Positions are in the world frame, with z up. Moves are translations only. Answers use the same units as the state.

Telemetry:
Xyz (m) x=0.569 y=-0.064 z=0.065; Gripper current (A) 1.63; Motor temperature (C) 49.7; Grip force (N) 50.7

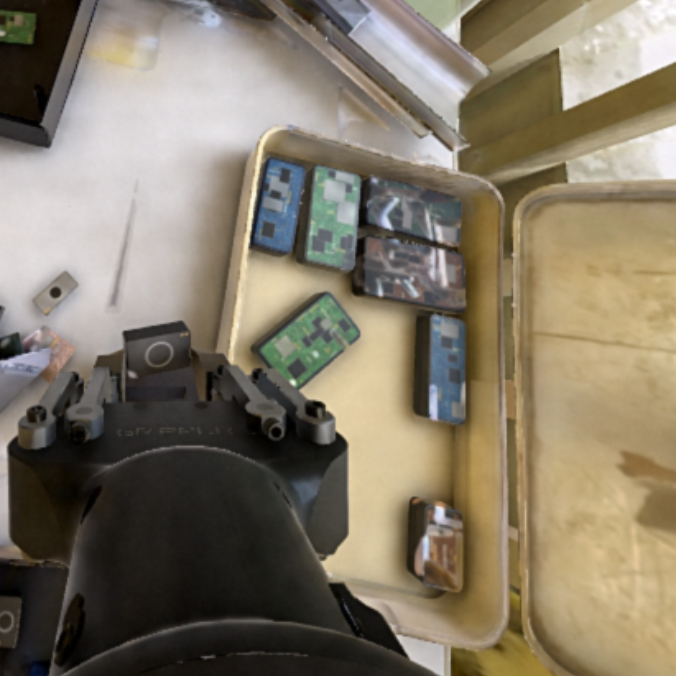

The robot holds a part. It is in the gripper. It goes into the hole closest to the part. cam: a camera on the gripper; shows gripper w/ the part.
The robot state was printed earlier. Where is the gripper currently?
x=0.569 y=-0.064 z=0.065
